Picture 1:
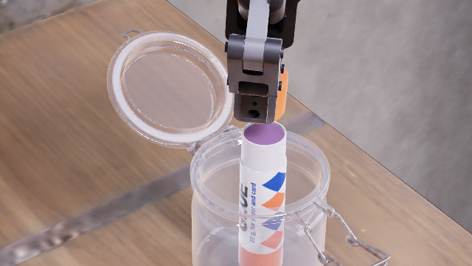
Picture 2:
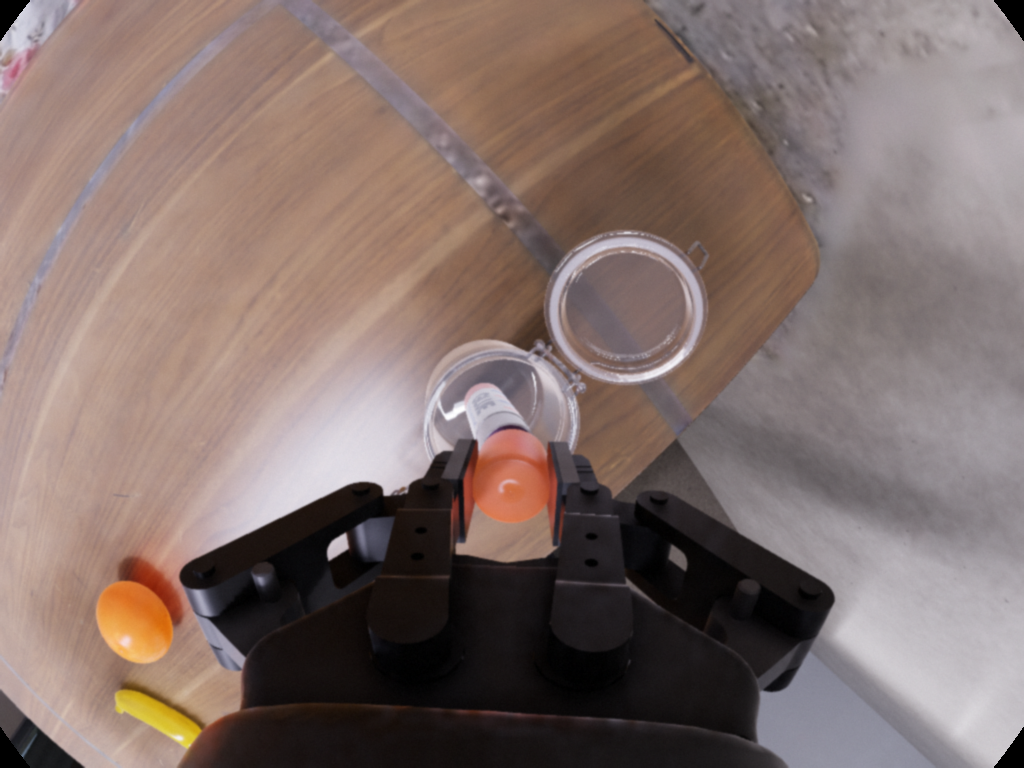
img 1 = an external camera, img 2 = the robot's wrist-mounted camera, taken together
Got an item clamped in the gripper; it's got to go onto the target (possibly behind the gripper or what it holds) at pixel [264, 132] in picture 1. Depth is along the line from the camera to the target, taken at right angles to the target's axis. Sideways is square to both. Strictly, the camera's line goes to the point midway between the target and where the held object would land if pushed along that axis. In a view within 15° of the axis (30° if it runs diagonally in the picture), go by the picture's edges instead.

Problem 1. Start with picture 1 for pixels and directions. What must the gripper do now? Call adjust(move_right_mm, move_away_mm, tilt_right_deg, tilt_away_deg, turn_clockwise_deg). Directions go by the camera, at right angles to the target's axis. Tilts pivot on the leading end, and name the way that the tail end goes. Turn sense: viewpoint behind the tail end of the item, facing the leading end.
adjust(2.4, 2.2, -3, 12, 0)
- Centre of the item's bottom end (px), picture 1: [260, 105]
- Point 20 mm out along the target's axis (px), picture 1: [264, 103]
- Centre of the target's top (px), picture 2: [509, 450]
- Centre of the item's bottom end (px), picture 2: [512, 461]
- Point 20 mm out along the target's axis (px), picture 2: [518, 466]
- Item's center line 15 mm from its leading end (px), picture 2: [511, 478]
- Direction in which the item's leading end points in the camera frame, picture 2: [0.02, -0.23, 0.97]
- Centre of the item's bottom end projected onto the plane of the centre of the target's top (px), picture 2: [504, 445]
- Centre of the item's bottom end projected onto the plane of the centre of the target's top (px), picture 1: [259, 134]

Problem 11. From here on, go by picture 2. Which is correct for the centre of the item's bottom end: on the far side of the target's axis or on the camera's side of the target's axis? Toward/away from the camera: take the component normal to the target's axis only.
Camera's side
